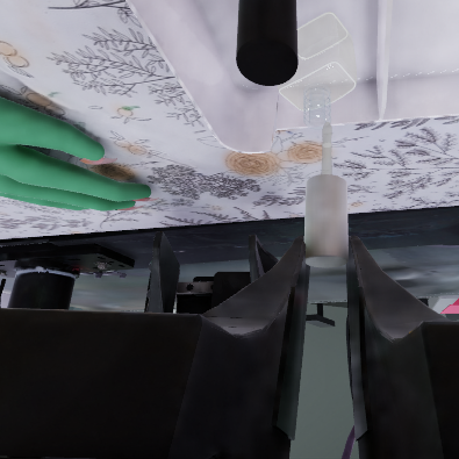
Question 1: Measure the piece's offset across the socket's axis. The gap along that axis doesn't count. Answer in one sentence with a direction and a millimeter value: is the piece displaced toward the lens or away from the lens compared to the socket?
It is displaced 3.0 mm toward the lens.
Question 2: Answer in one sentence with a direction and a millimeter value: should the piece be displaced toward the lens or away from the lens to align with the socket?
It should be displaced 3.0 mm away from the lens.
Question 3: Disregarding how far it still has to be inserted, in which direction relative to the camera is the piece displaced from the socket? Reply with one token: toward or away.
toward
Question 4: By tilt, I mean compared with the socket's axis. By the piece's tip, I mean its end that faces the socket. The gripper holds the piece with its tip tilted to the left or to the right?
The tip is tilted to the right.
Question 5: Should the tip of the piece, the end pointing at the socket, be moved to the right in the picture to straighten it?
No
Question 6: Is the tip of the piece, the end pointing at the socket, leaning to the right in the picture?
Yes
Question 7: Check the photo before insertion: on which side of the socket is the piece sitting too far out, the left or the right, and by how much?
The right, 3.9 mm
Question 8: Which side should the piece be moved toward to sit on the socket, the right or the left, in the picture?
left
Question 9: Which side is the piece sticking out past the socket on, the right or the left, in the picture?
right
